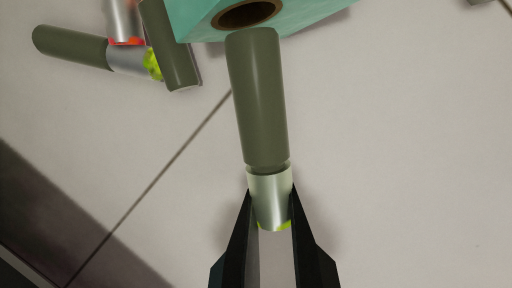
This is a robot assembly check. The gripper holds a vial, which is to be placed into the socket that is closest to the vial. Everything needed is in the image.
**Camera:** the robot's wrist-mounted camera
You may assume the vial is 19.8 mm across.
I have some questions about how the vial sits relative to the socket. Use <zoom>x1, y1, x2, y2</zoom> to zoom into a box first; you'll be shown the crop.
<zoom>100, 0, 370, 270</zoom>
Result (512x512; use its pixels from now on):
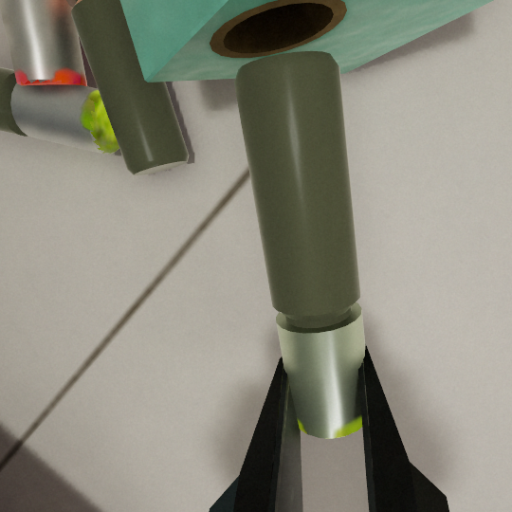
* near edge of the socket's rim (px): (273, 8)
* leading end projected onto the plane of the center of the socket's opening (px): (277, 30)
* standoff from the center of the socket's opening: 5.8 mm
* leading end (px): (285, 64)
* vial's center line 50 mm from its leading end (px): (317, 309)
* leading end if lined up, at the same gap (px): (285, 64)

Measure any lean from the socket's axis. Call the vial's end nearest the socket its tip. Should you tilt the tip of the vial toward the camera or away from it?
away
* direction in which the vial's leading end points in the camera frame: [-0.14, -0.94, -0.30]
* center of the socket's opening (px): (278, 31)
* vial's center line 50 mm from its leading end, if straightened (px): (340, 311)
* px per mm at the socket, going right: 5.5
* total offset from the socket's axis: 0.3 mm
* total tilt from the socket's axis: 6°
